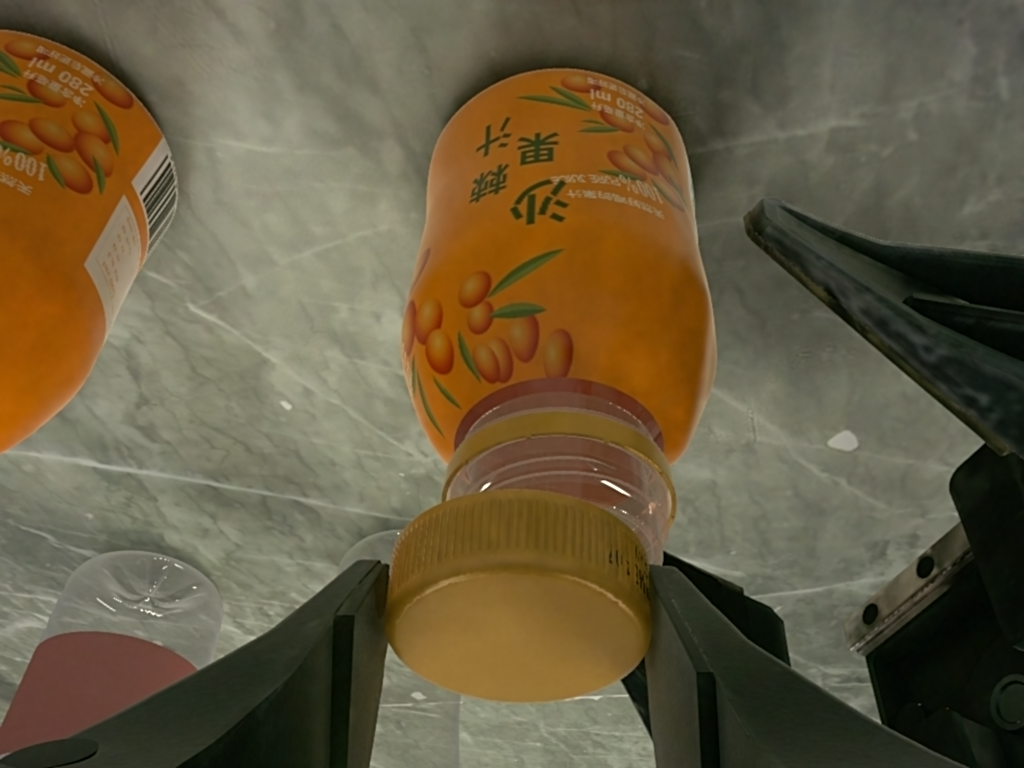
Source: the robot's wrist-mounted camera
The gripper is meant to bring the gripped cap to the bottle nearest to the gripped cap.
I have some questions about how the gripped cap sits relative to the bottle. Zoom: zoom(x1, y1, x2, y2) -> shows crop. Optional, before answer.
zoom(290, 188, 870, 768)
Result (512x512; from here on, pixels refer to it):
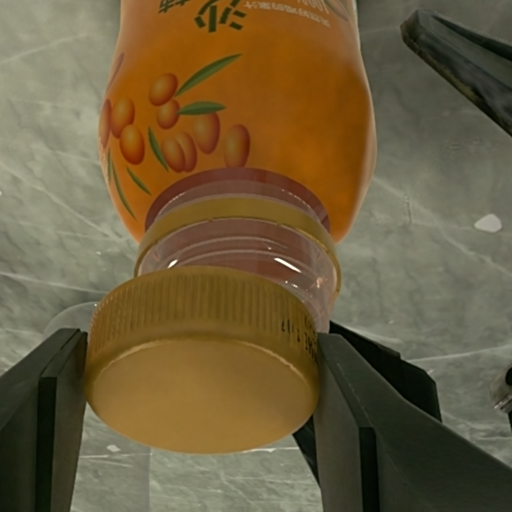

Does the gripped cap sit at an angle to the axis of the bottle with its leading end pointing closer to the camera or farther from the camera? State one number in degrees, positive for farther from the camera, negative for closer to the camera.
1

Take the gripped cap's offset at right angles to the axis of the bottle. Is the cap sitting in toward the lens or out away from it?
in

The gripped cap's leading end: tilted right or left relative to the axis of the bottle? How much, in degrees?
0°

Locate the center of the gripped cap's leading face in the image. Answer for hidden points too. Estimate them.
[202, 337]

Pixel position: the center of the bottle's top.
[236, 329]

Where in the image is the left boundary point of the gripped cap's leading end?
[90, 334]

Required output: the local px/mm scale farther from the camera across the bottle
3.1

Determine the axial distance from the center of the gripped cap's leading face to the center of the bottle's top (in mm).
4.5 mm

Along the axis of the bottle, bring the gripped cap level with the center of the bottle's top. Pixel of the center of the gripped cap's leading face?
[203, 316]
